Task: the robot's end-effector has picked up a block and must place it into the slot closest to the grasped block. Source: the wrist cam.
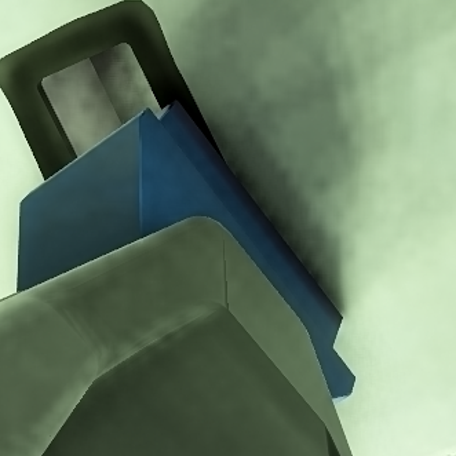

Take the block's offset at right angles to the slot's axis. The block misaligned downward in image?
Yes

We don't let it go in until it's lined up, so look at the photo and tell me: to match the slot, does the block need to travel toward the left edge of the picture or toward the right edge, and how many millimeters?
Toward the left edge, 6 mm

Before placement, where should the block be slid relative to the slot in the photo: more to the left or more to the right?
It should be slid more to the left.

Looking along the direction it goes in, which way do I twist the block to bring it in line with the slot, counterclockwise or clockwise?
Twist it 11.1° clockwise.

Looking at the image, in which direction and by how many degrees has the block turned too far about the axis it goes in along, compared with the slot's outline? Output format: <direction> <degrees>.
counterclockwise 11.1

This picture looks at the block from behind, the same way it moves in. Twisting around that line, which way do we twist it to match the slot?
Clockwise.

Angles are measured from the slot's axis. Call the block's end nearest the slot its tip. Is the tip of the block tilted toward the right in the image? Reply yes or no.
no

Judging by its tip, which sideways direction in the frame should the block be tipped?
Right
